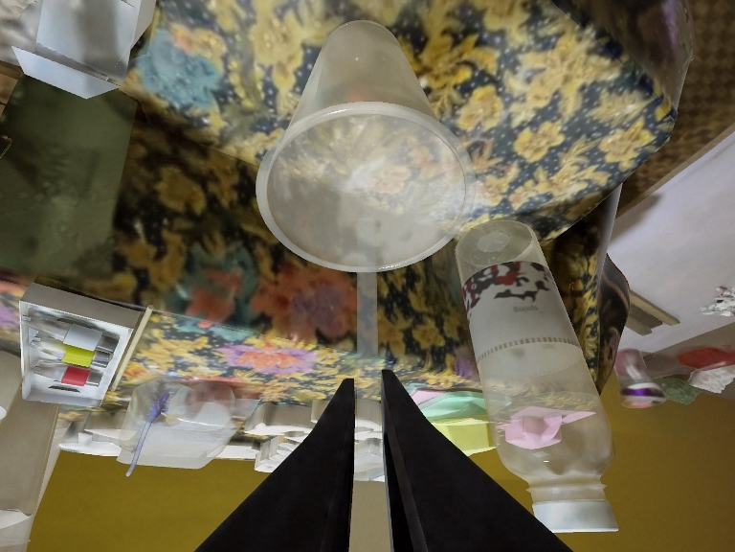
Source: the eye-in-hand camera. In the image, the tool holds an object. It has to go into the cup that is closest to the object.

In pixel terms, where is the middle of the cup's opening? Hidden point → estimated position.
[366, 208]
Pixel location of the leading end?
[366, 217]
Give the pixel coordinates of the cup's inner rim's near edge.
[363, 114]
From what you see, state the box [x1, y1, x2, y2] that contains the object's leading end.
[357, 216, 375, 219]
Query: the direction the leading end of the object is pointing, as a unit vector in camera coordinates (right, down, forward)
[-0.01, -0.92, 0.38]
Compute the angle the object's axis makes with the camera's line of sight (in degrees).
58
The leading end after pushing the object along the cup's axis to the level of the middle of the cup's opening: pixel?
[366, 214]
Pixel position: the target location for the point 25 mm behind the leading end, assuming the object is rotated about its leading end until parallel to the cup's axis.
[368, 268]
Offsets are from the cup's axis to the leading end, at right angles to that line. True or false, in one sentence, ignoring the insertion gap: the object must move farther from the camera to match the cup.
False, it must not move farther from the camera.
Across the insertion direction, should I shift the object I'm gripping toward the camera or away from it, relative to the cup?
I should shift it toward the camera.
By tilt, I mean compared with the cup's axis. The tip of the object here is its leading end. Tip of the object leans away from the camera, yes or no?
No
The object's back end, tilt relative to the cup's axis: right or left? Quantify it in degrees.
1 deg left
